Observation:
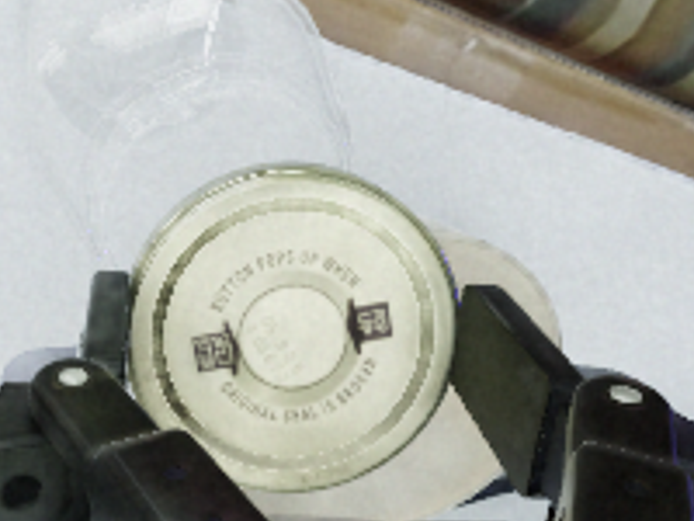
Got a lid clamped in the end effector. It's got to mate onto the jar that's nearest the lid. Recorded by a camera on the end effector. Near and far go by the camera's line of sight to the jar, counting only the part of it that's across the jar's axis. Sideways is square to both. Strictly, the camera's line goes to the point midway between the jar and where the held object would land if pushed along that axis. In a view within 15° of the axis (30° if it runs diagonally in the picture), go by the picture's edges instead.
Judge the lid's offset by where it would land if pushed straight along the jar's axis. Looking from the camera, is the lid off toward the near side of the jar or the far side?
Far side

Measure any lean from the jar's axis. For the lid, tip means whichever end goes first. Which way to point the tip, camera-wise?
Toward the camera.
